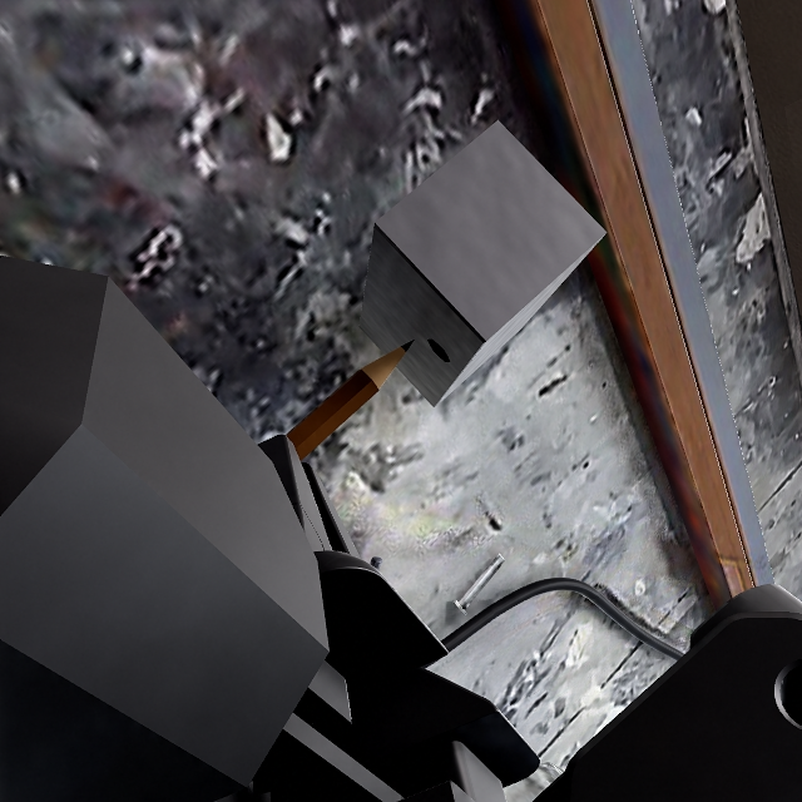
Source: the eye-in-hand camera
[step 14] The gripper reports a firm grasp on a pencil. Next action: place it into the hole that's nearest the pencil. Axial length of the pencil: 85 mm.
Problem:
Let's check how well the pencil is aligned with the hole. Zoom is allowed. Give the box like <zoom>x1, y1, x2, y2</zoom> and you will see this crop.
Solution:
<zoom>320, 250, 480, 410</zoom>
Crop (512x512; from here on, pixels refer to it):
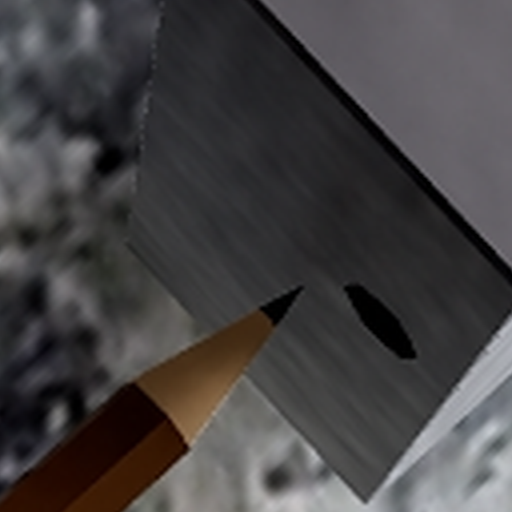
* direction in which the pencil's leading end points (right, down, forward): [0.73, -0.66, 0.19]
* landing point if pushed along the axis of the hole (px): (336, 255)
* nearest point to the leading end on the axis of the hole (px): (349, 350)
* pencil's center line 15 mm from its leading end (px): (157, 416)
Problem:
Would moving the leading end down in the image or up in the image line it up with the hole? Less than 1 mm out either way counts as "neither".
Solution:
down
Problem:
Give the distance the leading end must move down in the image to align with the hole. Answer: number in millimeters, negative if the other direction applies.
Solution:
5.9
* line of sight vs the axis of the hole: 74°
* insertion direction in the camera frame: [0.73, -0.66, 0.19]
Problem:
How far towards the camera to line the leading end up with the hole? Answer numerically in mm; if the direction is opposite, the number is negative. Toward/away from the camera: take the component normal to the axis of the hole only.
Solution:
-2.9
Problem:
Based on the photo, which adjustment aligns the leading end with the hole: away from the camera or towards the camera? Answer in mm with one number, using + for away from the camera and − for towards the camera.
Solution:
2.9
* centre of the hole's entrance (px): (380, 322)
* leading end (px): (305, 284)
